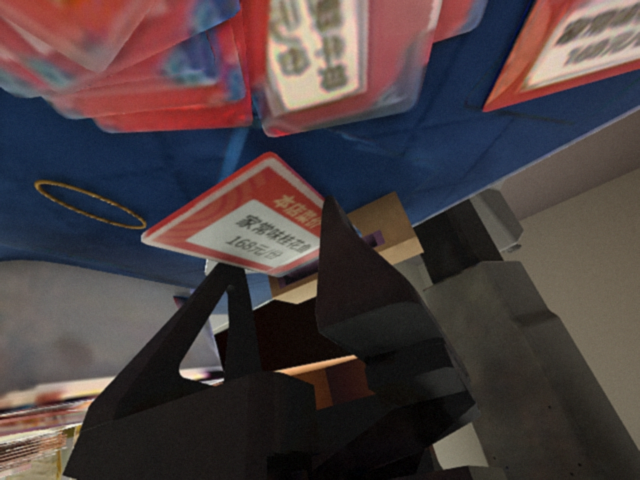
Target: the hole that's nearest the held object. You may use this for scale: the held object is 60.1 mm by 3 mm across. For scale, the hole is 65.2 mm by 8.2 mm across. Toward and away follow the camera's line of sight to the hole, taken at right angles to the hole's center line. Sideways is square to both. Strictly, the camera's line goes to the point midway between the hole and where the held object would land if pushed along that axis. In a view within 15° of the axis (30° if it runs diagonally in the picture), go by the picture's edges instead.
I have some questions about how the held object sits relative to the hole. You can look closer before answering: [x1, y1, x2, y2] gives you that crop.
[150, 110, 430, 390]
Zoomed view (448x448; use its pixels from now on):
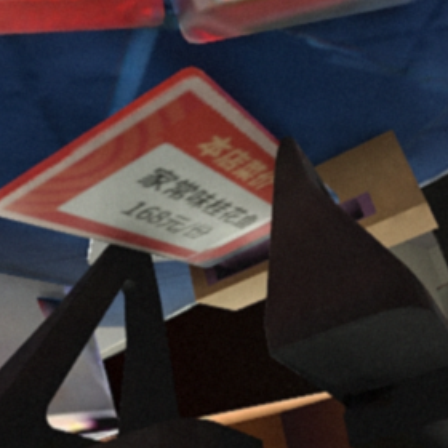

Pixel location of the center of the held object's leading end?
[270, 234]

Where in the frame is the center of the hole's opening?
[284, 241]

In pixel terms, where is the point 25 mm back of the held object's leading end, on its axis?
[238, 219]

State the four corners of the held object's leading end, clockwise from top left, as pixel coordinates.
[207, 261], [337, 196], [340, 204], [209, 268]

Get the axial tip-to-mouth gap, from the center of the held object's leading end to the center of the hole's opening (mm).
7.0

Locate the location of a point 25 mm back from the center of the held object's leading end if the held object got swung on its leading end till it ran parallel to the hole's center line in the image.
[238, 215]

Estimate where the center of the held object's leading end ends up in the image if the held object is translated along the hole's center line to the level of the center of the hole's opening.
[278, 238]

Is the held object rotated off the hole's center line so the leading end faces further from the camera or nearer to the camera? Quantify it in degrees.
2° further

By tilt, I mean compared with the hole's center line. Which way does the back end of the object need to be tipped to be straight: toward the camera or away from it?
The back end needs to be tipped away from the camera.

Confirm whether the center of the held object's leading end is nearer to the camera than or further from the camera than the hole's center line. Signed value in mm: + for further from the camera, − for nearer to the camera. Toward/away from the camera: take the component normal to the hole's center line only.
3.0

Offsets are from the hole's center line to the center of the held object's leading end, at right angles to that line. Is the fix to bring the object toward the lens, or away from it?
Toward the lens, 3.0 mm.

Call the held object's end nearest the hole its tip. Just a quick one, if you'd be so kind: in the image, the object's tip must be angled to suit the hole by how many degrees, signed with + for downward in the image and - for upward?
+2°

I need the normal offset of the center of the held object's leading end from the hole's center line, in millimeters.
3.0
